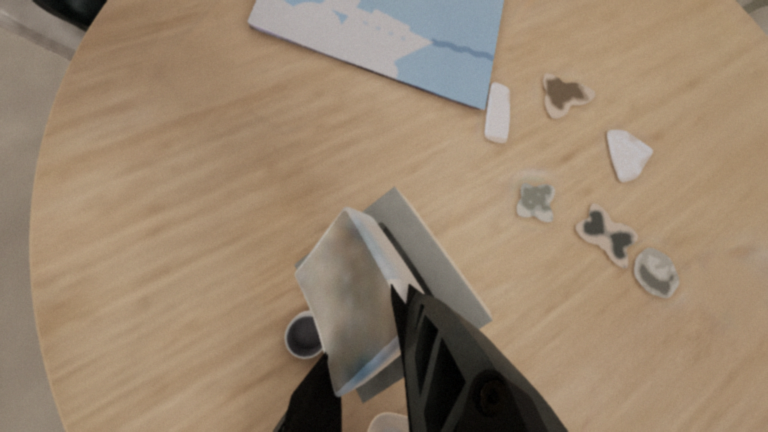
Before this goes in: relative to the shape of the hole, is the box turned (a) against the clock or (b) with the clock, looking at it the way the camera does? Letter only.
a
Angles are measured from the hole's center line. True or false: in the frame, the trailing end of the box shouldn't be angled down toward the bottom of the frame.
False
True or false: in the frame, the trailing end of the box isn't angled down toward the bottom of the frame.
True
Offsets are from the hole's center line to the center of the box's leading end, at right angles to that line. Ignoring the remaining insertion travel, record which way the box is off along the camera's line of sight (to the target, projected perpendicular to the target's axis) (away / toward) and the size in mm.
Toward, 4.9 mm
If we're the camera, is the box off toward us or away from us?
toward us
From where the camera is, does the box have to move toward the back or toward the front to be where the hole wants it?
back
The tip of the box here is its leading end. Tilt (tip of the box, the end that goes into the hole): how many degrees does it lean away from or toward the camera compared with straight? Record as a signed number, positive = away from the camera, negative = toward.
-15°
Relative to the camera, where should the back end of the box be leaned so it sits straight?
Toward the camera
